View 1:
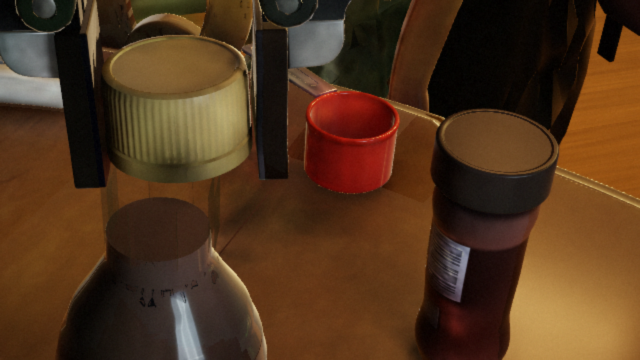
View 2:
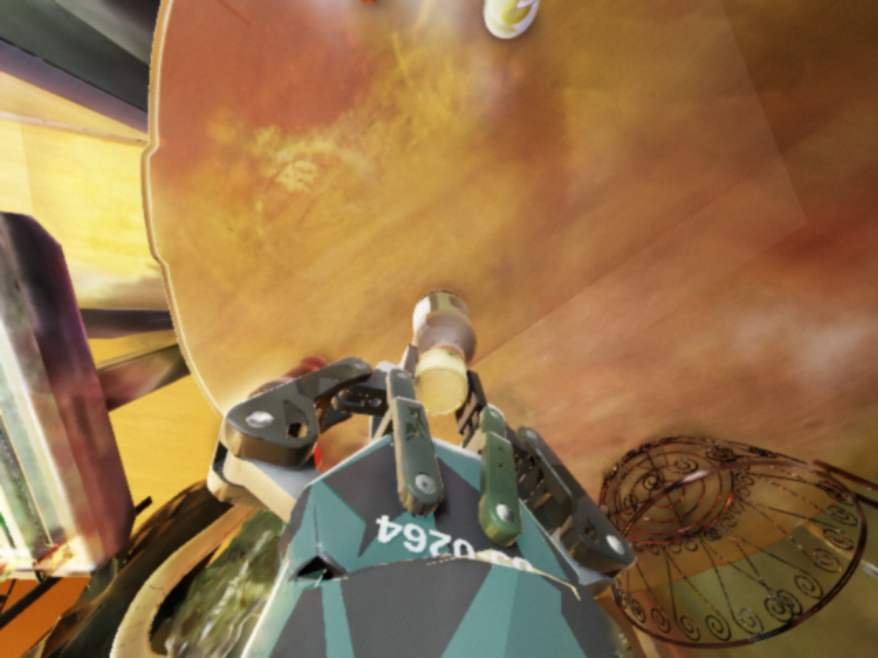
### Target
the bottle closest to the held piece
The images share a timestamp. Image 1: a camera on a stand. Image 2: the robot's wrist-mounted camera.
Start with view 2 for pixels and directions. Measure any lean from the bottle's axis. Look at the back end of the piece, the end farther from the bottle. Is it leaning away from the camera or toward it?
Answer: Away
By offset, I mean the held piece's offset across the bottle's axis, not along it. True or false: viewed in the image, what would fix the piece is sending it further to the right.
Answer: True
